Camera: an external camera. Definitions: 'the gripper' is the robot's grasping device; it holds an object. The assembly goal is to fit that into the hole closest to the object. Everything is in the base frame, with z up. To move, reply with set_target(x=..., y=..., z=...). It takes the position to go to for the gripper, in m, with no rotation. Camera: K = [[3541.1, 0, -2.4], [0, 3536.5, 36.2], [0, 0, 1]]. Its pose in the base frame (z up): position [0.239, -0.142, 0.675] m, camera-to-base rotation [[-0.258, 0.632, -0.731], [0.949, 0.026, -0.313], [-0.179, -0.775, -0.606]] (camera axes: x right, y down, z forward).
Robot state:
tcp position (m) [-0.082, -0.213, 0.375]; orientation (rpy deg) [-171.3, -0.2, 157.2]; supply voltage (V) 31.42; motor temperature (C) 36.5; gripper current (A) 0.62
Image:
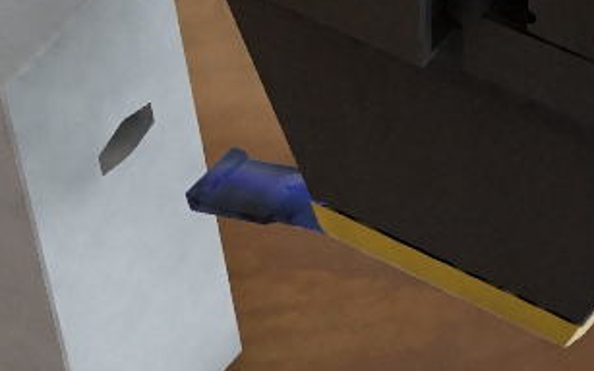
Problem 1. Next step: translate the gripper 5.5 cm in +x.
set_target(x=-0.027, y=-0.213, z=0.375)
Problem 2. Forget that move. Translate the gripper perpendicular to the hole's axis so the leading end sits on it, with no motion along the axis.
set_target(x=-0.086, y=-0.211, z=0.372)
